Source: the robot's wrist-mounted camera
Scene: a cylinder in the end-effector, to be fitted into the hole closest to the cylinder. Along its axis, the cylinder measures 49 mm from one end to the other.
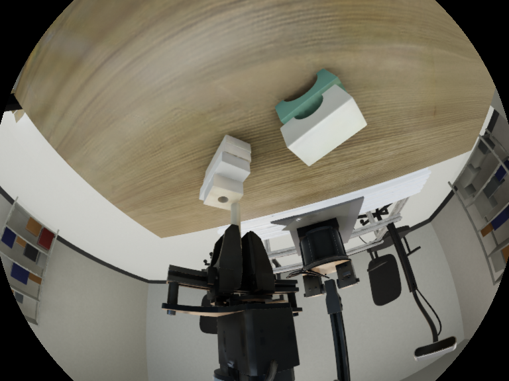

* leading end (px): (235, 205)
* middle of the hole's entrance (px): (223, 199)
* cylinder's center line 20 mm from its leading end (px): (235, 223)
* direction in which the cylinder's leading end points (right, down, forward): [-0.07, -0.72, 0.69]
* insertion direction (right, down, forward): [-0.09, -0.77, 0.63]
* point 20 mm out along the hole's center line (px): (222, 218)
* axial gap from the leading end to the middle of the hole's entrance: 3.9 mm
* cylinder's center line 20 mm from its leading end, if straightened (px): (236, 224)
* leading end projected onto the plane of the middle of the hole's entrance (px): (235, 202)
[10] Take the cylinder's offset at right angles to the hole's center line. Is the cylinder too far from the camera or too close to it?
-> Too far from the camera, by 3.8 mm.
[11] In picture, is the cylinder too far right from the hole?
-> Yes
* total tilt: 4°
